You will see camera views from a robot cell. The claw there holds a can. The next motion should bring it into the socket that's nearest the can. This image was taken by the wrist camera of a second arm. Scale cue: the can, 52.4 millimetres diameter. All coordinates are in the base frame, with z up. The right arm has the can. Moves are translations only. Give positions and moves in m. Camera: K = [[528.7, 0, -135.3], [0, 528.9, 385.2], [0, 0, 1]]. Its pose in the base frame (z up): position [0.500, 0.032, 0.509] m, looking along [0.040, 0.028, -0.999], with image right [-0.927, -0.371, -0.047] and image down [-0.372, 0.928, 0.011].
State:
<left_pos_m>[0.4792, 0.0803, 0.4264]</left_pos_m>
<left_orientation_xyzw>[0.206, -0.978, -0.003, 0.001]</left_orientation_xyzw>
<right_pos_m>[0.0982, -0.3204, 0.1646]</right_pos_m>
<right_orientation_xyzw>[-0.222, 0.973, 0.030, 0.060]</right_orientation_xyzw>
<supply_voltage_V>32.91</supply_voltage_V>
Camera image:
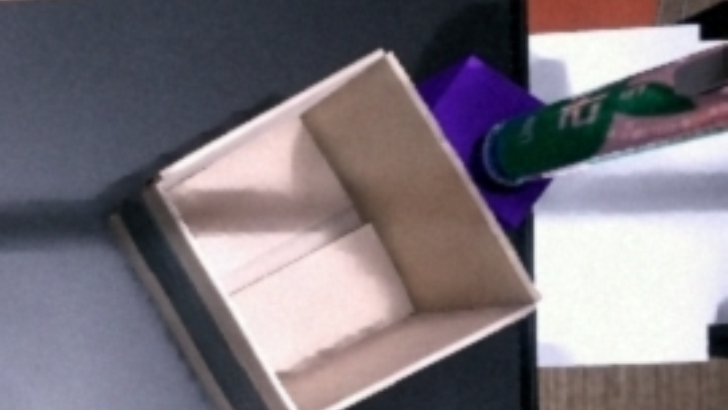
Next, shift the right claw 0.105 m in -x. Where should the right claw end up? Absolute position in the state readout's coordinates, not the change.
[-0.0068, -0.3204, 0.1646]
